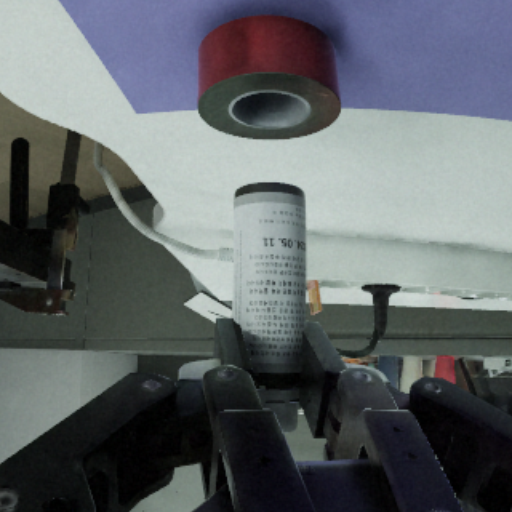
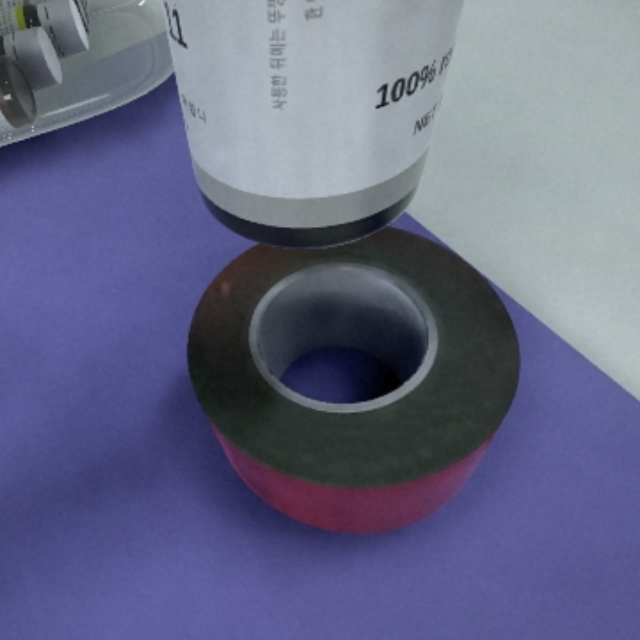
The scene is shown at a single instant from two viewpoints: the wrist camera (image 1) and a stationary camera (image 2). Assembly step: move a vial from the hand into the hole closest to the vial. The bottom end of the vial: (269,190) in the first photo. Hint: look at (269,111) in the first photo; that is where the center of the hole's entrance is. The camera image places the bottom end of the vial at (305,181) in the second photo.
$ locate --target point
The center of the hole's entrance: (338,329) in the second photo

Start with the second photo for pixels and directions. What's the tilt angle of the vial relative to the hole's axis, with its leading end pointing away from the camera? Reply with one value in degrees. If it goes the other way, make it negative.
-2
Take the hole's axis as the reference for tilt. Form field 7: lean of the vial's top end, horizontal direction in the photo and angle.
Right, 3°
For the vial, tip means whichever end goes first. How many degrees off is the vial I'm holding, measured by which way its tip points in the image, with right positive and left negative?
-3°
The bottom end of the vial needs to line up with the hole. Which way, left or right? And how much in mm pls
4 mm right
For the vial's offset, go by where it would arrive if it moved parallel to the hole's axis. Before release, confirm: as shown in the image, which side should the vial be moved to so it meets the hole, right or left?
Right
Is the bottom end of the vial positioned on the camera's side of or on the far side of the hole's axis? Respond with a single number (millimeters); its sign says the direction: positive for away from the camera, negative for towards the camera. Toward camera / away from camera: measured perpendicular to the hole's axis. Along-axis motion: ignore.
-3
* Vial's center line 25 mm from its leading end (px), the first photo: (269,265)
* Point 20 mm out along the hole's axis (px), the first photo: (270,161)
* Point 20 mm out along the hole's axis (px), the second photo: (340,242)
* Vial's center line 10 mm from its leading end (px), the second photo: (306,93)
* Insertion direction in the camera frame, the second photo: [0.19, 0.59, 0.79]
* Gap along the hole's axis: 33 mm
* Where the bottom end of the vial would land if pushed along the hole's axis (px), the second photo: (314,343)
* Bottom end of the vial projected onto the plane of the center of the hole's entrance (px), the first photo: (268,104)
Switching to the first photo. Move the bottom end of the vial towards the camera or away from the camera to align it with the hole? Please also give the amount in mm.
5 mm away
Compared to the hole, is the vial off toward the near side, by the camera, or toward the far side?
Toward the near side, 5 mm.
